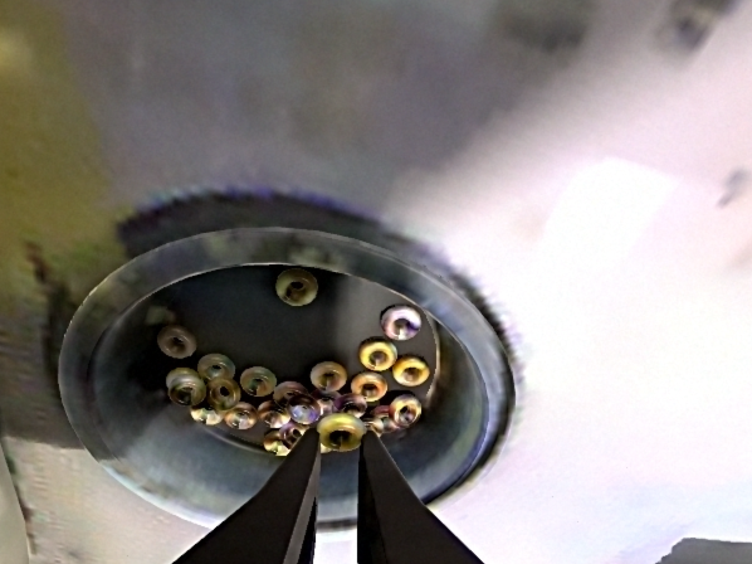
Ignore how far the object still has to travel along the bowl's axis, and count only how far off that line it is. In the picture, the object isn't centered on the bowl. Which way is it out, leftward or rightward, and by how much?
Rightward, 12.5 mm
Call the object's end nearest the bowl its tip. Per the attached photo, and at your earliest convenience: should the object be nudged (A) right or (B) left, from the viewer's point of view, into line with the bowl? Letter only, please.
B
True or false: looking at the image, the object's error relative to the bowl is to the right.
True
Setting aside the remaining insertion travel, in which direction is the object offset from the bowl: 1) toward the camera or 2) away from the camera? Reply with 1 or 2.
1
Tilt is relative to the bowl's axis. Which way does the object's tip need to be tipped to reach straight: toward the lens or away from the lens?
Away from the lens, by 4°.
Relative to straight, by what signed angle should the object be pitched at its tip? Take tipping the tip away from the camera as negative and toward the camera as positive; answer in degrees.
-4°
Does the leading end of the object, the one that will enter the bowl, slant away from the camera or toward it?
toward
